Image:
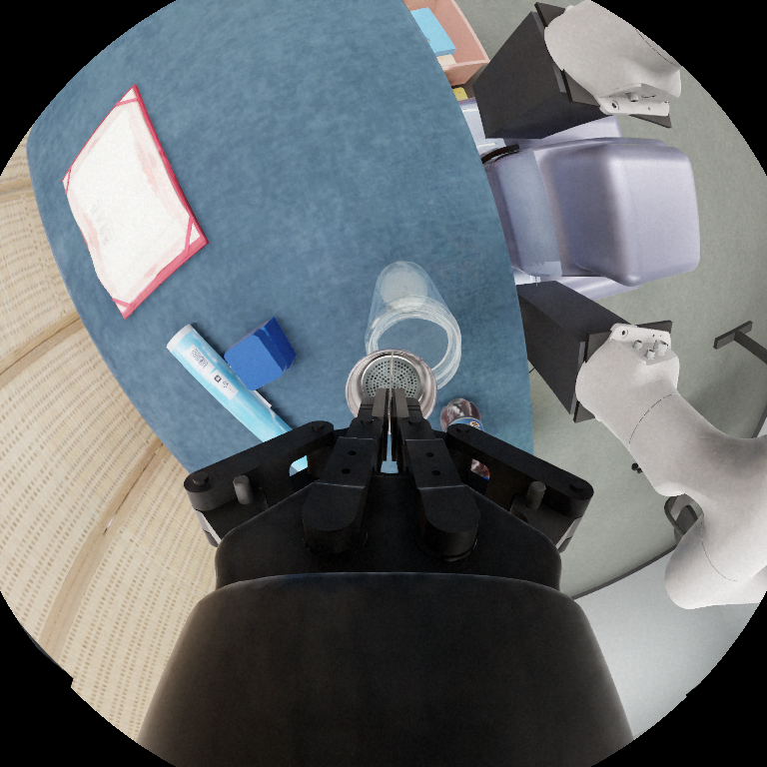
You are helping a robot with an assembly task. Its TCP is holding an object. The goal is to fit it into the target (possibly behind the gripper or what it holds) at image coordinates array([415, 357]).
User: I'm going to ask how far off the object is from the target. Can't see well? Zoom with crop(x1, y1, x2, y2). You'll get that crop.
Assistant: crop(320, 280, 520, 480)
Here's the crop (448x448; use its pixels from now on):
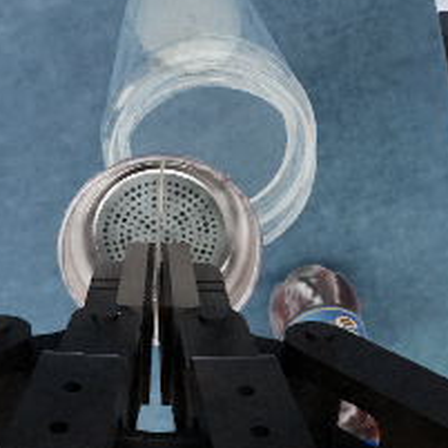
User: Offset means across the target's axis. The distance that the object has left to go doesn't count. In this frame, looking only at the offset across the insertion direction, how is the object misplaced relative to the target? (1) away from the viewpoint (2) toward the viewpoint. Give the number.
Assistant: 1
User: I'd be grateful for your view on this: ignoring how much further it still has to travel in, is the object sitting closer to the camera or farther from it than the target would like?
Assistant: farther
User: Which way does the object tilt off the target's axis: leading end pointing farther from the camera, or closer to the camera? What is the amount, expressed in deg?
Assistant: 12° farther
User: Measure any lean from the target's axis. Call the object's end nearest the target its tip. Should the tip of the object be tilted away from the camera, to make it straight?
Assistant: No
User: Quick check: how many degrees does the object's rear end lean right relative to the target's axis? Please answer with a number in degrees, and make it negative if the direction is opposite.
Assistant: 1
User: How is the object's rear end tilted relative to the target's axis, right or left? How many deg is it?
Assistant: 1° right
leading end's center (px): (160, 235)
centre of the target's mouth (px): (214, 174)
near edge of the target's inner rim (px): (207, 87)
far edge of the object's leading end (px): (167, 306)
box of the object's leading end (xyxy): [79, 156, 239, 307]
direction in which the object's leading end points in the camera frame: [0.01, -0.34, 0.94]
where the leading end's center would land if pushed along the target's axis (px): (159, 206)
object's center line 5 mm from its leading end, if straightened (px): (160, 245)
